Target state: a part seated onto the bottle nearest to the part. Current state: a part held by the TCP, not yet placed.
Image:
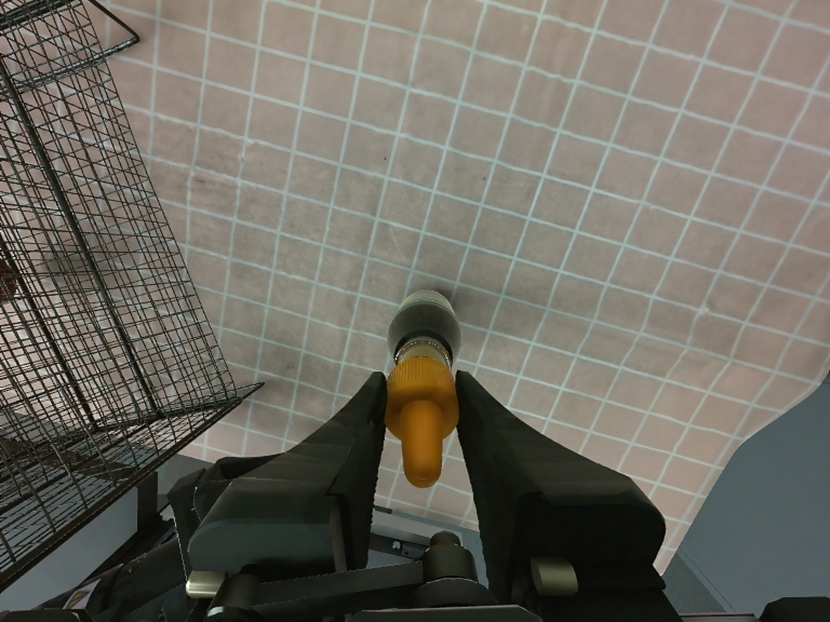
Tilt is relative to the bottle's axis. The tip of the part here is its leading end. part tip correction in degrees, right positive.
3.9
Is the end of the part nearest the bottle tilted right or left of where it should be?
left
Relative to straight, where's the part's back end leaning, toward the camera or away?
It's leaning away from the camera.
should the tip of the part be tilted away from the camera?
yes
